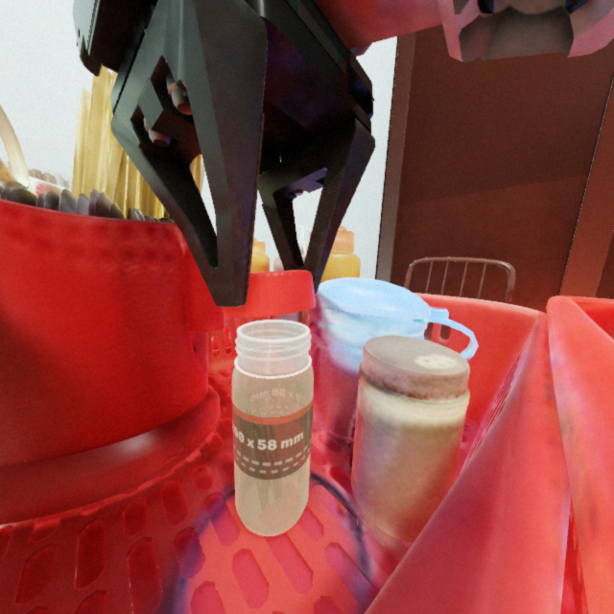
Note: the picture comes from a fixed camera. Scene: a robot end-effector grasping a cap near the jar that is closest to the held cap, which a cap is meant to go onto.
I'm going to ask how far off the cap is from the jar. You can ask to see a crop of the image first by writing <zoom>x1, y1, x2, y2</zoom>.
<zoom>190, 220, 340, 370</zoom>
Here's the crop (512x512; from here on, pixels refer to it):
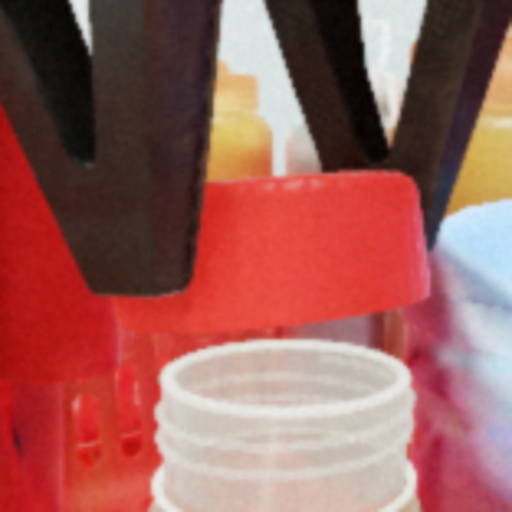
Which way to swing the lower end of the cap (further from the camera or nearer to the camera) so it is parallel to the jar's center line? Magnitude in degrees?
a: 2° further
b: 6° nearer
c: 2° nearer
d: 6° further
d
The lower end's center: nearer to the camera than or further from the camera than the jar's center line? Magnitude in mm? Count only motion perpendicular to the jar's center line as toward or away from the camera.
further, 2 mm
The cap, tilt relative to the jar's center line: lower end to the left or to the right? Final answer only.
right
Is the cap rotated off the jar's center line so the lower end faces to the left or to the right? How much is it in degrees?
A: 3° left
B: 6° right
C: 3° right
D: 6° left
B
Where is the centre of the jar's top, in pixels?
(288, 368)
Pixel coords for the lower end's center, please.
(277, 307)
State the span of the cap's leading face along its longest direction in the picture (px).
316 px
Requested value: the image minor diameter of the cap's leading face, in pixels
32 px
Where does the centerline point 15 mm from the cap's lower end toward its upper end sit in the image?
(266, 200)
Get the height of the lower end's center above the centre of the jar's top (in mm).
8 mm
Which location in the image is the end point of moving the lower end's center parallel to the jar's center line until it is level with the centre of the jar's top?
(277, 365)
